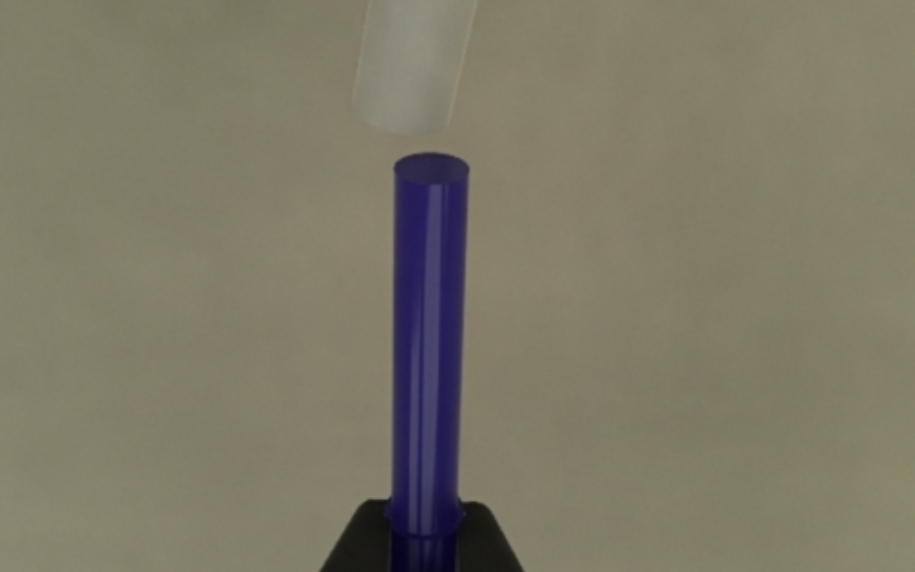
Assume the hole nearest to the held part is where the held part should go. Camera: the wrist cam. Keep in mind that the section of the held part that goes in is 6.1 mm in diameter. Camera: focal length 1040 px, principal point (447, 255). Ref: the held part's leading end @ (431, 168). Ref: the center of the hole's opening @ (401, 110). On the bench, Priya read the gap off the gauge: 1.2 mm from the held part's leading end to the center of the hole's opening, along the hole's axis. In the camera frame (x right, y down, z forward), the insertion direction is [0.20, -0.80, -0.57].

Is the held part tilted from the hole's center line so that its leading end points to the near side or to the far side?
far side
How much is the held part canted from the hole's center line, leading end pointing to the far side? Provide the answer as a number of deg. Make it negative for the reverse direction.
5
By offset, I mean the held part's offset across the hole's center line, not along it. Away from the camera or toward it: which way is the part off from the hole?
toward
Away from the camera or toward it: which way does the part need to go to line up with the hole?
away
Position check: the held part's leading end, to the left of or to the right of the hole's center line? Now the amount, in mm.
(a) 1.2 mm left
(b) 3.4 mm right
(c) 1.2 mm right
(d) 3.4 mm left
b
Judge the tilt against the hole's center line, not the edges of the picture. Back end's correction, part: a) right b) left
b
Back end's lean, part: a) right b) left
a
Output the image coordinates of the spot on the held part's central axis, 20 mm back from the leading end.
(427, 372)
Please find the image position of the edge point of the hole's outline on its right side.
(441, 118)
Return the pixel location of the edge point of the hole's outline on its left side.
(360, 101)
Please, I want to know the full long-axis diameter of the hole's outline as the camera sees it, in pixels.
82
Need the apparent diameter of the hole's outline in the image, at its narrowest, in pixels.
38
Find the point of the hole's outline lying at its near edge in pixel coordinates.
(396, 129)
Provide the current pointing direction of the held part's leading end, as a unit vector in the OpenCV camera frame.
[0.03, -0.86, -0.50]
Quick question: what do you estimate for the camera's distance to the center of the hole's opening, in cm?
8.7 cm
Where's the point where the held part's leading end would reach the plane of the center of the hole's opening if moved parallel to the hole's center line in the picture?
(434, 154)
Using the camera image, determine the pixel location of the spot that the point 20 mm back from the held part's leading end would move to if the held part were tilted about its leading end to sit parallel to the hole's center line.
(388, 356)
